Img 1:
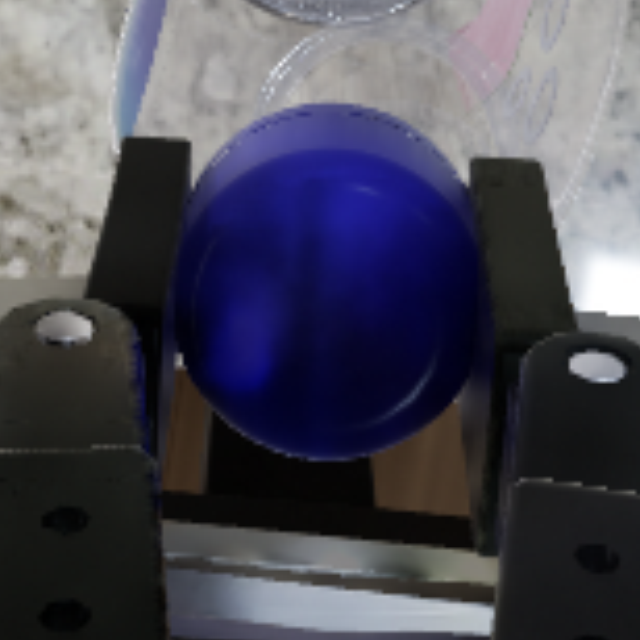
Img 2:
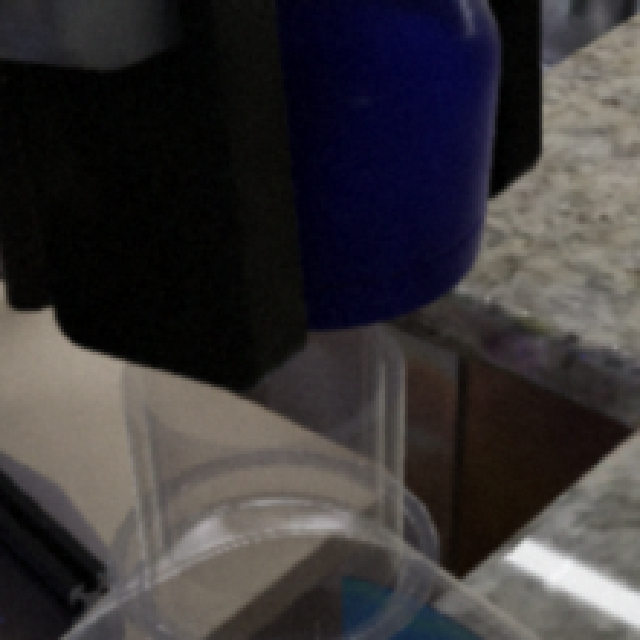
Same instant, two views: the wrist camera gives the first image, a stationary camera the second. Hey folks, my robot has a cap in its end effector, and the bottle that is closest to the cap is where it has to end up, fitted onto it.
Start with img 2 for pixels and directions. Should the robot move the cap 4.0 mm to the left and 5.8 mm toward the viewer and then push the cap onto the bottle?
Not yet. Tilt the cap's tail end 3.8° to the left, pivoting on its leading end. Then make that move, and guide it straight on.
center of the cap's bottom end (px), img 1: [329, 249]
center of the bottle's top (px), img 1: [393, 212]
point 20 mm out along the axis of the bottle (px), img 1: [404, 288]
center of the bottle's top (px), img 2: [261, 371]
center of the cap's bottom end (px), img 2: [301, 231]
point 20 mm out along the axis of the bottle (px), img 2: [249, 158]
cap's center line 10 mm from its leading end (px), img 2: [306, 120]
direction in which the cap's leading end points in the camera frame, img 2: [0.03, 0.68, 0.73]
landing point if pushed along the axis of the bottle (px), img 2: [304, 332]
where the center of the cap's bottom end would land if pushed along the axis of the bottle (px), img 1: [327, 213]

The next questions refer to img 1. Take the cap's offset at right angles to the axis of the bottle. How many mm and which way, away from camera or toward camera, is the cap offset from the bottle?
0.7 mm toward the camera.
